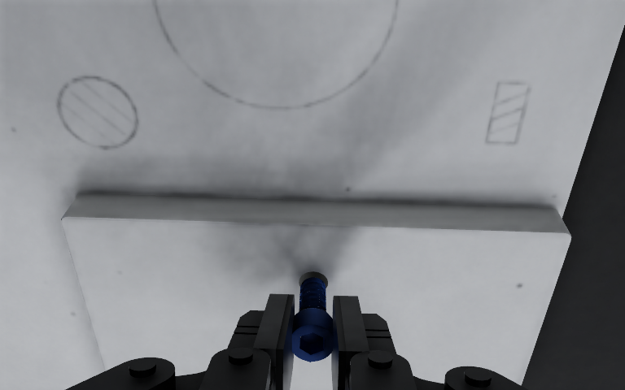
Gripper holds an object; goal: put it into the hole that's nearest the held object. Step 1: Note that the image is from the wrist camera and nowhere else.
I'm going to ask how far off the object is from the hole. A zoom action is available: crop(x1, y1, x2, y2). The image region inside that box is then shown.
crop(230, 250, 360, 380)
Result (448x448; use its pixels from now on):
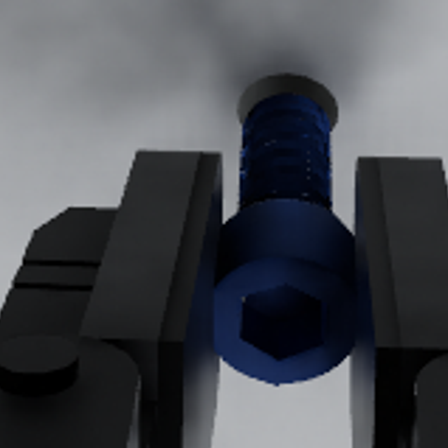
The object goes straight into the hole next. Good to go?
No. Swing the object's back end 11° away from the viewer, pivoting on its leading end. Then push it straight in.
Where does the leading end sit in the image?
[286, 127]
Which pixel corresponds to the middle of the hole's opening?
[287, 112]
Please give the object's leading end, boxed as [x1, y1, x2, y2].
[242, 89, 330, 164]
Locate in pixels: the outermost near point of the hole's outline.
[289, 75]
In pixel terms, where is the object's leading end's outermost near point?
[288, 89]
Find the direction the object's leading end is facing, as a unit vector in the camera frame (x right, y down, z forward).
[0.01, -0.39, 0.92]
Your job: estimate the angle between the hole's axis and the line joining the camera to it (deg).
43°
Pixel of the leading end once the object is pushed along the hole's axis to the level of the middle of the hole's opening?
[287, 112]
